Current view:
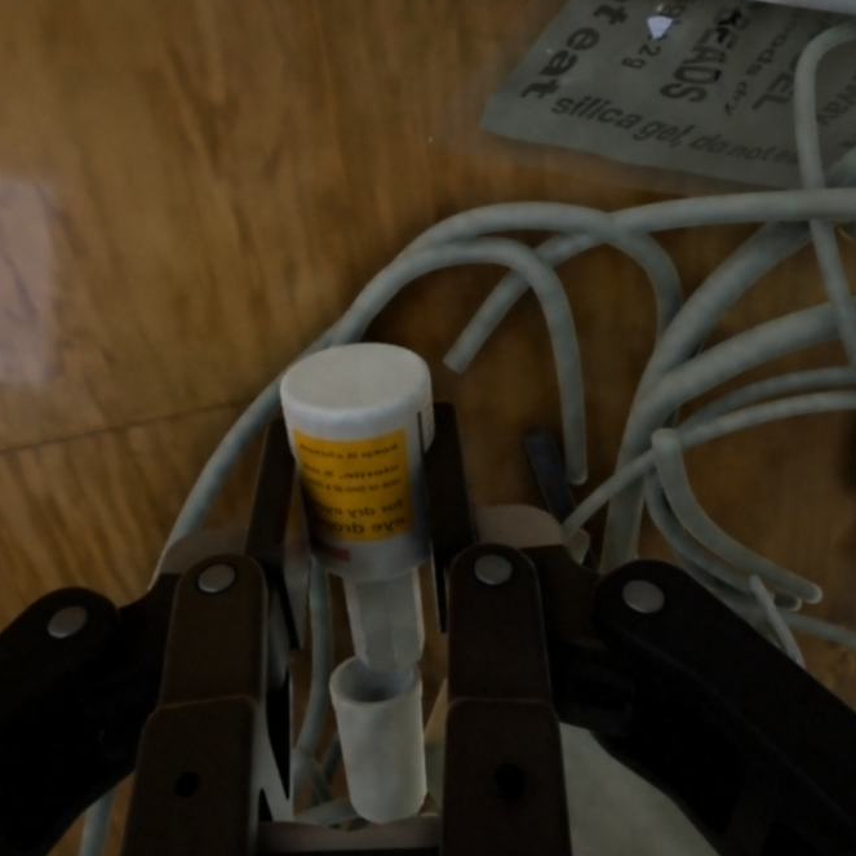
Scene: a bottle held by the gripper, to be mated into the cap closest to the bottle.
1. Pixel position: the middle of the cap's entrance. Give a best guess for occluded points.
(375, 677)

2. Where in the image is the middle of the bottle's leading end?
(390, 644)

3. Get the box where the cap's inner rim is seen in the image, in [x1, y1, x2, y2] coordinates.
[337, 653, 413, 702]

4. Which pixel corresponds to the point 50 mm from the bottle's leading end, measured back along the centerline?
(363, 446)

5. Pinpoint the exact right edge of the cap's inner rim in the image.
(413, 672)

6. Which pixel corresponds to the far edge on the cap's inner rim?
(373, 654)

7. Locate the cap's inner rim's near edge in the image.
(377, 702)

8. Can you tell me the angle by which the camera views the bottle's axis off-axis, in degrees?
42°

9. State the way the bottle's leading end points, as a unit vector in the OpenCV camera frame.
[0.10, 0.87, 0.47]

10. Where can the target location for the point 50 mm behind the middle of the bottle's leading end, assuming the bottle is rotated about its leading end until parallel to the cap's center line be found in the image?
(365, 416)

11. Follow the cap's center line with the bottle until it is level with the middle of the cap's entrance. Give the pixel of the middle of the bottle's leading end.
(393, 675)

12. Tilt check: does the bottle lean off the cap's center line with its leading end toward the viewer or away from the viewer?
away

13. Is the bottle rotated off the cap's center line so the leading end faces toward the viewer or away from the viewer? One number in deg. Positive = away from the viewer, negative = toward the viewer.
15

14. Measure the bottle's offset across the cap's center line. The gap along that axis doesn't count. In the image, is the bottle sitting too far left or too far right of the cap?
Right

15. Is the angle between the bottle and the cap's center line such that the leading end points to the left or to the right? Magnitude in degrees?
right, 1°

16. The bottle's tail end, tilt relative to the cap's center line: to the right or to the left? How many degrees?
left, 1°
